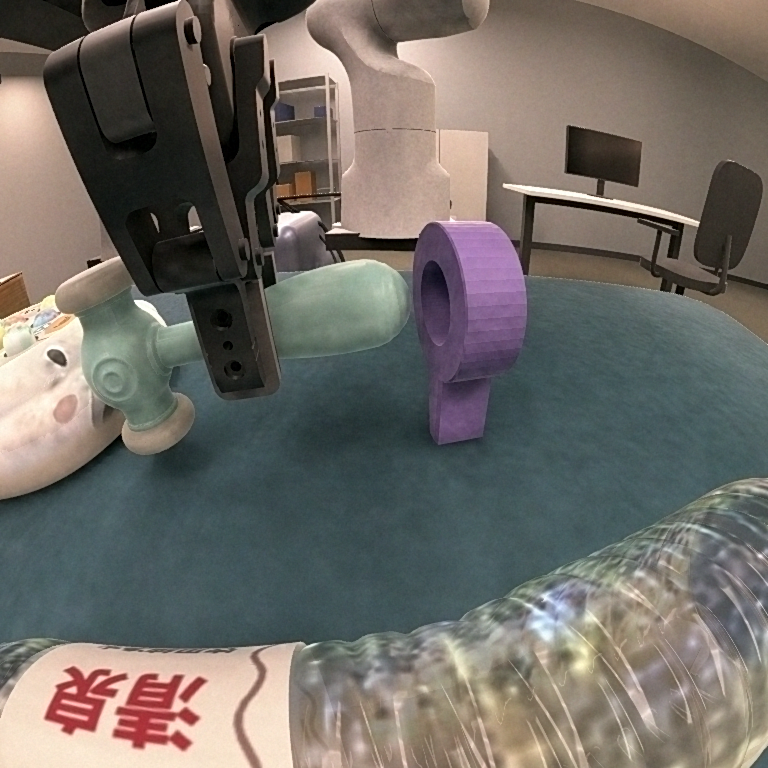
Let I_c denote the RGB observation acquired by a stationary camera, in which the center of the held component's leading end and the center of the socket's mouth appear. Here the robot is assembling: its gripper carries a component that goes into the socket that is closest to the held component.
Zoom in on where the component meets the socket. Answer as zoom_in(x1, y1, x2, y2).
zoom_in(60, 50, 530, 520)
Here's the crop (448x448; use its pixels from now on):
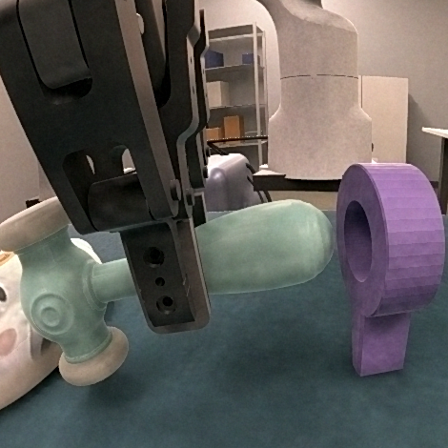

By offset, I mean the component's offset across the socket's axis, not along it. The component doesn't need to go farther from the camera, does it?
Yes, it does.

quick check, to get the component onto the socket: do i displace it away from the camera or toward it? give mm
away from the camera, 3 mm

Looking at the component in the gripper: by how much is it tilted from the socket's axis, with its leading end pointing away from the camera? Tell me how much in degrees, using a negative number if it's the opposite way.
-4

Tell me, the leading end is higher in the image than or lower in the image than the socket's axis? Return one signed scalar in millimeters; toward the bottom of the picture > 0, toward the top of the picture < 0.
-3

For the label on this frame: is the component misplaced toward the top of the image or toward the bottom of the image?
Top

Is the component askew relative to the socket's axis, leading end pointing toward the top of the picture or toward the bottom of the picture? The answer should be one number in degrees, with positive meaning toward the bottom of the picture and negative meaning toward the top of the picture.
-5

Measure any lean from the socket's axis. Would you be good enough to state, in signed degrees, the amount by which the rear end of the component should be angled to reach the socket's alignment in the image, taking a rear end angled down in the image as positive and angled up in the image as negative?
-5°
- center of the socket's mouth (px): [356, 240]
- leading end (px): [333, 233]
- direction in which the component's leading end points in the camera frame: [0.98, -0.20, 0.08]
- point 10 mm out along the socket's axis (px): [331, 243]
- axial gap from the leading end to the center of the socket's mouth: 9 mm
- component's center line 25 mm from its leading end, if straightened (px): [264, 240]
